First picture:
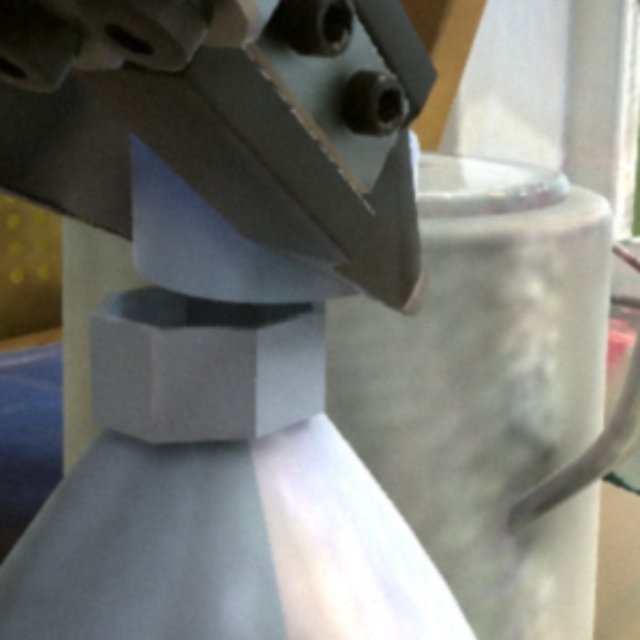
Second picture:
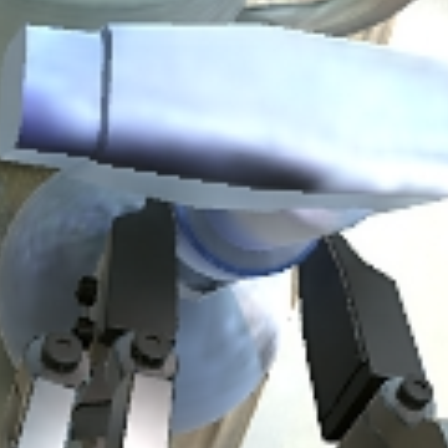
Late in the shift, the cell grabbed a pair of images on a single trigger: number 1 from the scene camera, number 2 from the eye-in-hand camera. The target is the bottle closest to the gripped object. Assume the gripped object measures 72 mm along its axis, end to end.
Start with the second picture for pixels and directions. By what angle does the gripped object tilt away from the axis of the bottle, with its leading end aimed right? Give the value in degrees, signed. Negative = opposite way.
-4

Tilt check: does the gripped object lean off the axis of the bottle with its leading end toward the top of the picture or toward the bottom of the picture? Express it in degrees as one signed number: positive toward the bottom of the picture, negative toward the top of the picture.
-6

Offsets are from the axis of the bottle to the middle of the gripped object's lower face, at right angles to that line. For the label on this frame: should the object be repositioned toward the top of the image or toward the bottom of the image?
Bottom
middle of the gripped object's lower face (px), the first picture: [279, 255]
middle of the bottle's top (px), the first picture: [215, 302]
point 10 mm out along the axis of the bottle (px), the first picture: [216, 218]
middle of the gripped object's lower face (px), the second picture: [231, 205]
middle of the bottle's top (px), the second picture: [201, 232]
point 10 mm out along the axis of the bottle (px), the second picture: [212, 222]
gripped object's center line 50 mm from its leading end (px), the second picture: [326, 163]
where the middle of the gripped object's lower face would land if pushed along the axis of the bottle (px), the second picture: [225, 211]
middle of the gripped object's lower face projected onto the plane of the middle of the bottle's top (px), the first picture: [278, 297]
